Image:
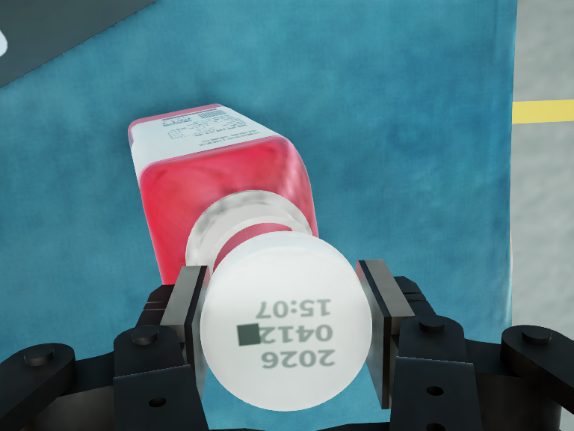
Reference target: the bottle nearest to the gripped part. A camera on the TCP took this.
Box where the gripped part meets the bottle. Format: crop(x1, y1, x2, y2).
crop(170, 171, 430, 431)
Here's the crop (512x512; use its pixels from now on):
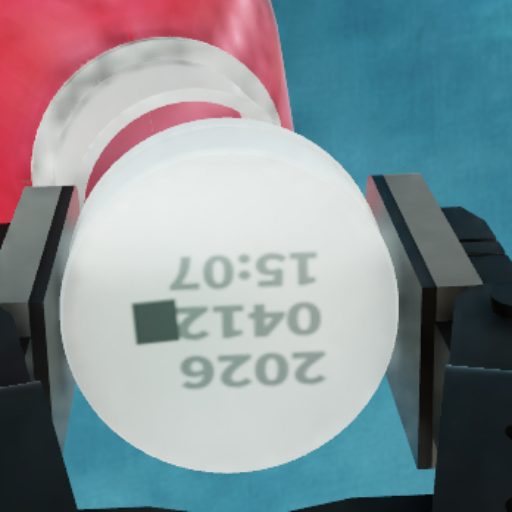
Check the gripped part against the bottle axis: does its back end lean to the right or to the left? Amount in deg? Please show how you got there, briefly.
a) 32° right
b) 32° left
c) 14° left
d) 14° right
Leading end at [225, 270]
10 mm back along its center line: [228, 297]
If it were straight, that would be at [248, 304]
The difference has a component of 19.4 px to the left
At about 8.0 px/mm, that's 19.4 / 8.0 = 2.4 mm
Its back end leans asin(2.4 / 10) = 14° that way, so its leading end points to the right
Answer: c
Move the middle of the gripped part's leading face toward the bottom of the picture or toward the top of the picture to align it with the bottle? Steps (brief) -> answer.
Leading end at [225, 270], bottle at [187, 202]
Gap along the axis ≈ 18.9 mm
Pushed straight on, it lands at [190, 216]
Its miss has a component of 15.0 px toward the bottom of the picture
Scale that way ≈ 6.52 px/mm
Offset = 15.0 / 6.52 = 2.3 mm
Answer: Up
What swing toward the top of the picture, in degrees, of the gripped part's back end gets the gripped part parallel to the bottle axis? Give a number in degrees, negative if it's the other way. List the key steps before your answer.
Leading end at [225, 270]
10 mm back along its center line: [228, 297]
If it were straight, that would be at [248, 304]
The difference has a component of 8.0 px toward the top of the picture
At about 7.56 px/mm, that's 8.0 / 7.56 = 1.1 mm
Its back end leans asin(1.1 / 10) = 6° that way, so its leading end points toward the bottom of the picture
Answer: -6
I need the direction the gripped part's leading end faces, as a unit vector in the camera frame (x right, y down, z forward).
[-0.03, -0.17, 0.98]
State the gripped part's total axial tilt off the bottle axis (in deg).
15
